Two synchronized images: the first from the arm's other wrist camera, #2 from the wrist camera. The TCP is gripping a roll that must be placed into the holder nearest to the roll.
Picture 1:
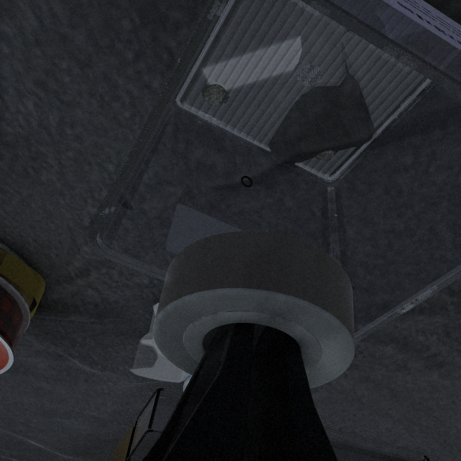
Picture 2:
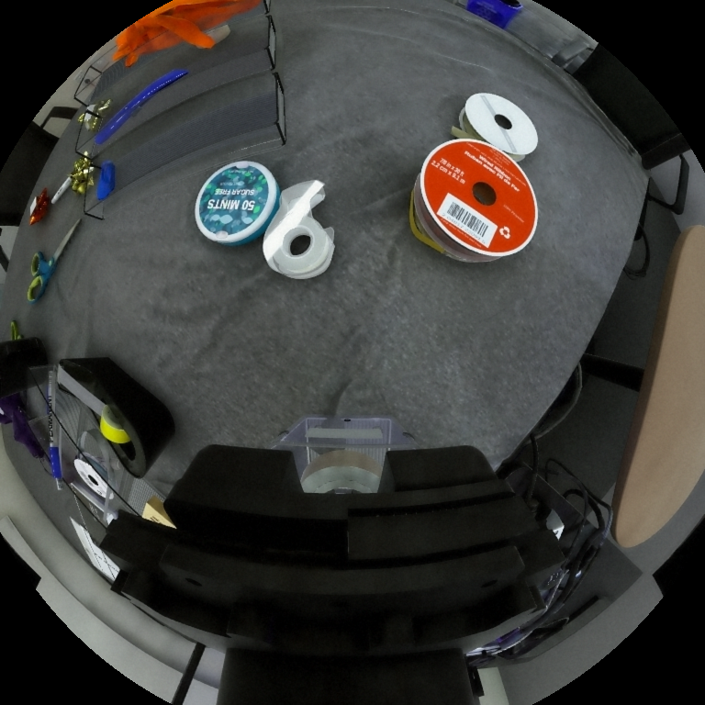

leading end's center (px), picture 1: [257, 292]
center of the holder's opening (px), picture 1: [310, 219]
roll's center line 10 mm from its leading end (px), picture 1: [254, 321]
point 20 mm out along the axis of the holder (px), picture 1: [310, 279]
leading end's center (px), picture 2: [344, 486]
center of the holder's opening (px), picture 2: [344, 506]
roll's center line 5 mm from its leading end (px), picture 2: [344, 491]
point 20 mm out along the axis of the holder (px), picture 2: [342, 526]
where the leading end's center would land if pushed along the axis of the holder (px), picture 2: [345, 478]
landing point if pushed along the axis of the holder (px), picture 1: [259, 265]
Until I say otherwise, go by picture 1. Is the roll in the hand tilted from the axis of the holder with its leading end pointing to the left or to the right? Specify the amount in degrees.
right, 1°
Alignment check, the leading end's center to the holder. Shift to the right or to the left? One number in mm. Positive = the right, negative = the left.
13.7
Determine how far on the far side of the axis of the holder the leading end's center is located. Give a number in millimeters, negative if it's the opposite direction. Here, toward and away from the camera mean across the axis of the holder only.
20.9
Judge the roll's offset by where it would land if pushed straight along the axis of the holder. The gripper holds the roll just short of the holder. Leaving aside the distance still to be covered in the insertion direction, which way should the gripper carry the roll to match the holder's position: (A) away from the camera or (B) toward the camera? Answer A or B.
B
